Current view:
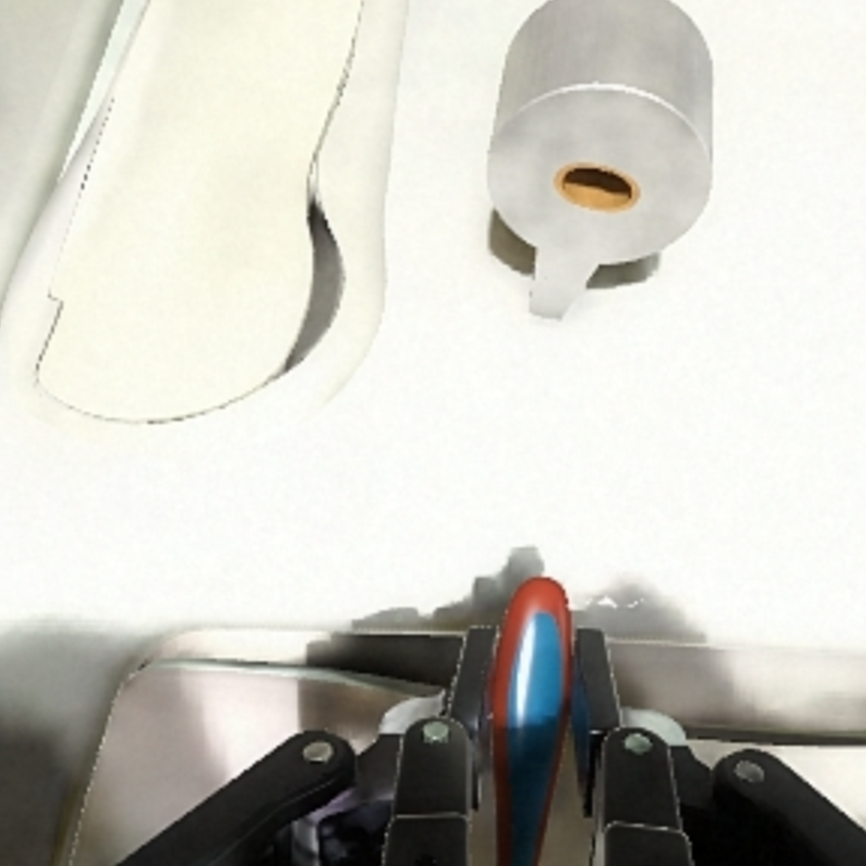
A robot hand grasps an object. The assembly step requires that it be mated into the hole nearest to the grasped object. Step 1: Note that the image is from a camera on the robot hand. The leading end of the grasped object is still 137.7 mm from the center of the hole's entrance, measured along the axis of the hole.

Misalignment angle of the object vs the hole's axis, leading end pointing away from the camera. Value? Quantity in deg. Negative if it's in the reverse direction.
-17.1

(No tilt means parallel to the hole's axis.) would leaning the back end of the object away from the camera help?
no

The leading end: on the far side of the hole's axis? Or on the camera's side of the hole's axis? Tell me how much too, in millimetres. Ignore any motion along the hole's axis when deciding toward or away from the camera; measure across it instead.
Camera's side, 11.6 mm

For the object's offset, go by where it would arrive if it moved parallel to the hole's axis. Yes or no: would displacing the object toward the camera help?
No

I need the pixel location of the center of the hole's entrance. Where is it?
x=597, y=188

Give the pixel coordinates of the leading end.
x=543, y=575

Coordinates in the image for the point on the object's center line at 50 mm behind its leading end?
x=522, y=787

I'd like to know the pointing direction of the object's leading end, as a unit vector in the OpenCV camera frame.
[0.10, -0.99, 0.09]

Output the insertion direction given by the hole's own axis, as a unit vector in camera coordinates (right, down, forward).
[0.11, -0.92, 0.38]

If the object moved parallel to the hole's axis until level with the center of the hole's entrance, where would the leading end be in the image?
x=587, y=158
